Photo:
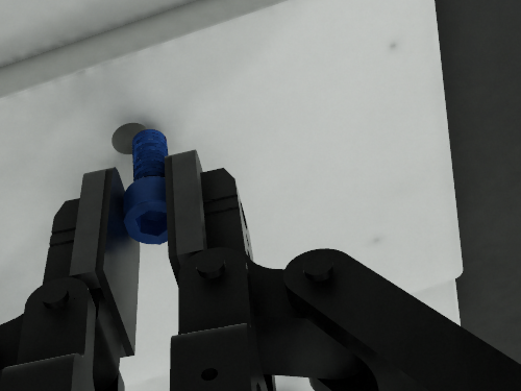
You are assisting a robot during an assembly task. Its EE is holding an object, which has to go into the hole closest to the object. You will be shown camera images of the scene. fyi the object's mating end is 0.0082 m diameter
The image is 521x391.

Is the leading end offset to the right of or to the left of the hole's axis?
right
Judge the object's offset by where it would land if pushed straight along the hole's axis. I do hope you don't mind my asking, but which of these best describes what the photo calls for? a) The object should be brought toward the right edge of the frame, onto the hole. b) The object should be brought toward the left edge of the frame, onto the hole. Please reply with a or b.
b
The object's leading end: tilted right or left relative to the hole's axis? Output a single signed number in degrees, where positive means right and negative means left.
+9
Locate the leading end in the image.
(149, 141)
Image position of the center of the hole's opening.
(130, 139)
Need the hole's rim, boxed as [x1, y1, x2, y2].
[112, 123, 149, 154]
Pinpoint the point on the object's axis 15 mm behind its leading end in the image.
(151, 182)
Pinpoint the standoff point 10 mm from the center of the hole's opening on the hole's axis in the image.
(138, 164)
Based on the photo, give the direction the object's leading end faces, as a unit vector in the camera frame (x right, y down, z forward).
[-0.01, -0.61, 0.80]
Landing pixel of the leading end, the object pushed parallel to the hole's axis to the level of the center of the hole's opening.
(147, 136)
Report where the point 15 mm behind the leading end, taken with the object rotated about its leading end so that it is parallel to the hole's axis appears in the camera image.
(162, 180)
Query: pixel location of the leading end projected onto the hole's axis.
(132, 144)
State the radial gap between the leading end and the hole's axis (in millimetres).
4.0
